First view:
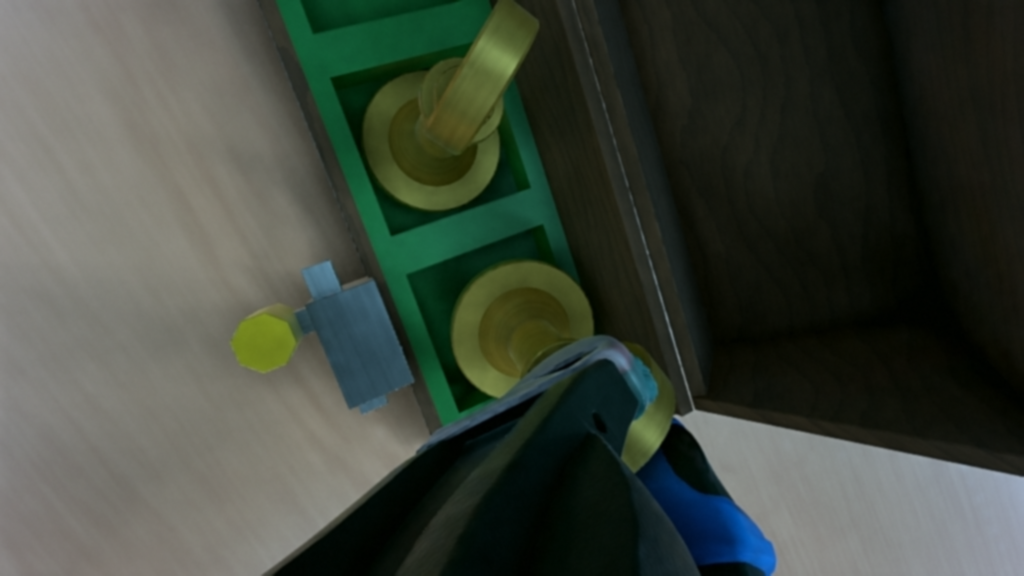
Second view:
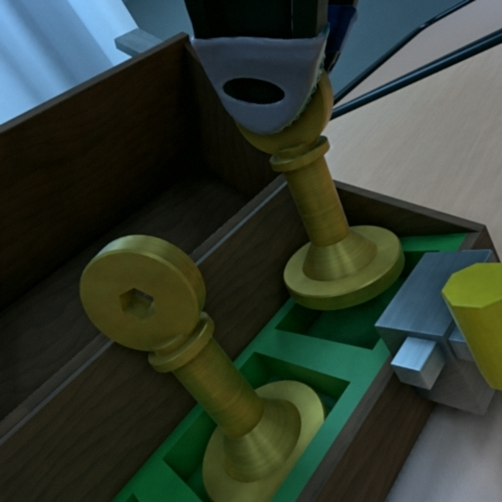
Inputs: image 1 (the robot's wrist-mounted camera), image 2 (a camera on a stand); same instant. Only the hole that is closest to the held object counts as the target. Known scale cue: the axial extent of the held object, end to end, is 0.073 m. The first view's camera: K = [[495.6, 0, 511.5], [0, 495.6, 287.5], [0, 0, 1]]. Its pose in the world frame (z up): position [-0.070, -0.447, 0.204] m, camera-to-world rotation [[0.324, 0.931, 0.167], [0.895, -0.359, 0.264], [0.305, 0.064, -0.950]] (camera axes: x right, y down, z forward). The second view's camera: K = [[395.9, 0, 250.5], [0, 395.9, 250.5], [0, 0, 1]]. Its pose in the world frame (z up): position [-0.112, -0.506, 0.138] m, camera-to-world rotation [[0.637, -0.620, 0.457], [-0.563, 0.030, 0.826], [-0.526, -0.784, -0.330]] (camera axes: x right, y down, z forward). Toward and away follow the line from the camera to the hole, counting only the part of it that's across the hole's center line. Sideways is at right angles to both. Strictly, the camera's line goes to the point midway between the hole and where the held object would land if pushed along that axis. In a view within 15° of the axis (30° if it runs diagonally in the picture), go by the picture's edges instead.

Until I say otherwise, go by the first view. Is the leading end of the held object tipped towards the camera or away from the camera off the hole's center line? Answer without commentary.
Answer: away
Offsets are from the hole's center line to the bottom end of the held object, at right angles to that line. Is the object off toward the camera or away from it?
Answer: away
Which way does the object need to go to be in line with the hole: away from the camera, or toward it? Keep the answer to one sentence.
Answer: It needs to go toward the camera.
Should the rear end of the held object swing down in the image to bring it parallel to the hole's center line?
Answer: no
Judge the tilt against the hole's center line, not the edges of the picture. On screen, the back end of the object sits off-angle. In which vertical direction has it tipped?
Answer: Down
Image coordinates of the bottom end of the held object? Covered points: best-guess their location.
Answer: (520, 327)
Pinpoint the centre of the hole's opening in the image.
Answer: (501, 317)
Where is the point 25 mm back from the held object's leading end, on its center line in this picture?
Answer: (541, 354)
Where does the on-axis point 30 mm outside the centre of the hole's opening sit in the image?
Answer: (537, 332)
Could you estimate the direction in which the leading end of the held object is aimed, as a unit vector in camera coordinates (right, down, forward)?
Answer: [-0.18, -0.17, 0.97]
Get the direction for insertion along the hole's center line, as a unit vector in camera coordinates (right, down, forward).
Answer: [-0.31, -0.06, 0.95]
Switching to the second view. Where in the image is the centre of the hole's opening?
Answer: (352, 291)
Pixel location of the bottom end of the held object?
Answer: (343, 271)
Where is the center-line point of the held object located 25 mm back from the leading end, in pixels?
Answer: (320, 208)
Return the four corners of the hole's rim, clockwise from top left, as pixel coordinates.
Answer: (338, 253), (440, 249), (372, 350), (273, 329)
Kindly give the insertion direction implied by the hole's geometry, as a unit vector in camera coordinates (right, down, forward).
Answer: [0.53, 0.78, 0.33]
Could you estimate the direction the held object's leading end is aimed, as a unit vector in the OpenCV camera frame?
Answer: [0.40, 0.81, 0.42]
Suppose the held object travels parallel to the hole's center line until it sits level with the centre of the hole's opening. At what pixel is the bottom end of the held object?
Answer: (351, 284)
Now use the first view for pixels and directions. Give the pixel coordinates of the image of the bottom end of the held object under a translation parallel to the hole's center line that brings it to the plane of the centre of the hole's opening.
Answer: (514, 325)
